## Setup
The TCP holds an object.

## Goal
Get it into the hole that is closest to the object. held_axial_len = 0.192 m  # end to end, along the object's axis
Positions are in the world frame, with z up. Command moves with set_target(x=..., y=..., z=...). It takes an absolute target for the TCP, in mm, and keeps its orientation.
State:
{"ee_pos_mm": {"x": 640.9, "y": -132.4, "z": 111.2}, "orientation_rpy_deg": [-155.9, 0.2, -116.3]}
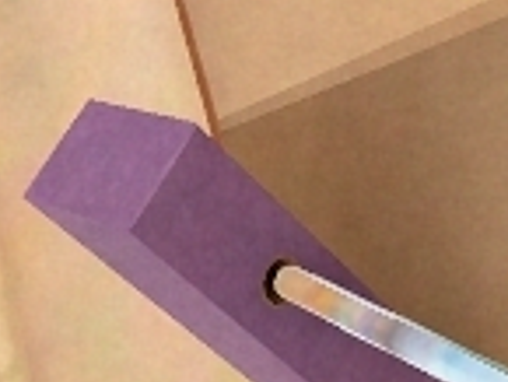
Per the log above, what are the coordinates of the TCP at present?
{"x": 640.9, "y": -132.4, "z": 111.2}
